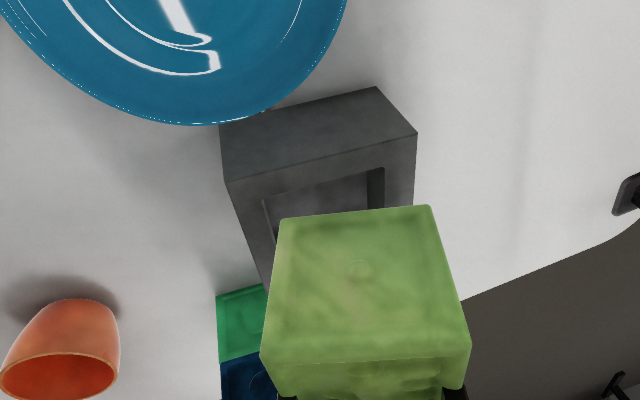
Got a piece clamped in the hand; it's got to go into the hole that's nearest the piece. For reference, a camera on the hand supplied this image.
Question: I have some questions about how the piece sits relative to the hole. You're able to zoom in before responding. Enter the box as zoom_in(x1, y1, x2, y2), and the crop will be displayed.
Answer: zoom_in(120, 10, 510, 400)
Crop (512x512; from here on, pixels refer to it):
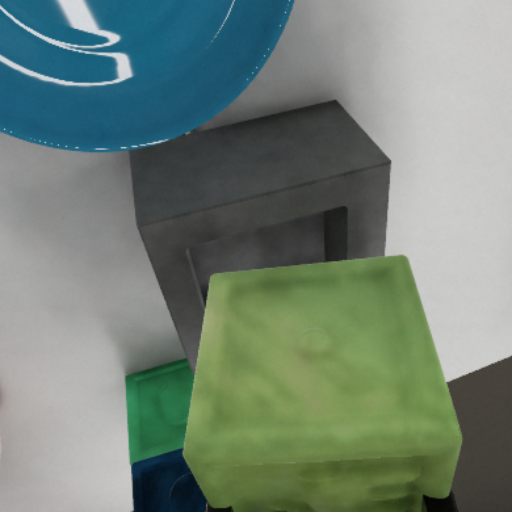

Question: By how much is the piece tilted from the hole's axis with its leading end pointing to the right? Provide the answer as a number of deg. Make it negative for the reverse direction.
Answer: 15

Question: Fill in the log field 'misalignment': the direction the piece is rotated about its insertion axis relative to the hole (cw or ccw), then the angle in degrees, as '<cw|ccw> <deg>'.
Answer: ccw 2

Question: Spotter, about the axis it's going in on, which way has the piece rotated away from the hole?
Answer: Counterclockwise

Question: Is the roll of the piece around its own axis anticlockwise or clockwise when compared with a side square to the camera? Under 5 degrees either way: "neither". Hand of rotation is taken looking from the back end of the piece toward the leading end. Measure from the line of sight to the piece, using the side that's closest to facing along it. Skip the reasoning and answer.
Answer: neither

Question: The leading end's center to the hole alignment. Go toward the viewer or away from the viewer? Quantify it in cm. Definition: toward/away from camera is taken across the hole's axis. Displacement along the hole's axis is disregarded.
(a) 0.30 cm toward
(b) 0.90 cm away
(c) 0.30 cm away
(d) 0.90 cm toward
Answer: b

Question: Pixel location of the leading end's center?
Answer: x=314, y=324

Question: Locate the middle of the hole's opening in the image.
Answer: x=275, y=283

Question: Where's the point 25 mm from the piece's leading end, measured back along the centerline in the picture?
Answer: x=319, y=396

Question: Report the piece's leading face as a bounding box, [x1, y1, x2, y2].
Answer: [208, 251, 407, 380]

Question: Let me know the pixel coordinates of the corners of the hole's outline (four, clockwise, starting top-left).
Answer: x=183, y=247, x=347, y=205, x=347, y=312, x=215, y=350

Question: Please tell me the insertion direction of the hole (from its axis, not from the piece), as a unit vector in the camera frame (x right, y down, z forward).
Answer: [-0.25, -0.63, 0.74]

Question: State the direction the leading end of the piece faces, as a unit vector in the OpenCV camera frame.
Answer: [0.03, -0.66, 0.75]

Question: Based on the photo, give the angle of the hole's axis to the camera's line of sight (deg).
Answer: 47

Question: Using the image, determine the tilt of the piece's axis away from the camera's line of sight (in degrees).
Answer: 50

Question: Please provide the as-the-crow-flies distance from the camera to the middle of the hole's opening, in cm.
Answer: 18.0 cm

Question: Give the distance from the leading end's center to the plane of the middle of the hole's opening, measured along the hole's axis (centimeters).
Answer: 3.07

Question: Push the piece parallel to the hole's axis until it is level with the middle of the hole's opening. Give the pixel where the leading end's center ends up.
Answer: x=285, y=260

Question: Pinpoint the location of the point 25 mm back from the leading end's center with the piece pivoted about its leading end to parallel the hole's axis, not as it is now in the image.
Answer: x=344, y=393
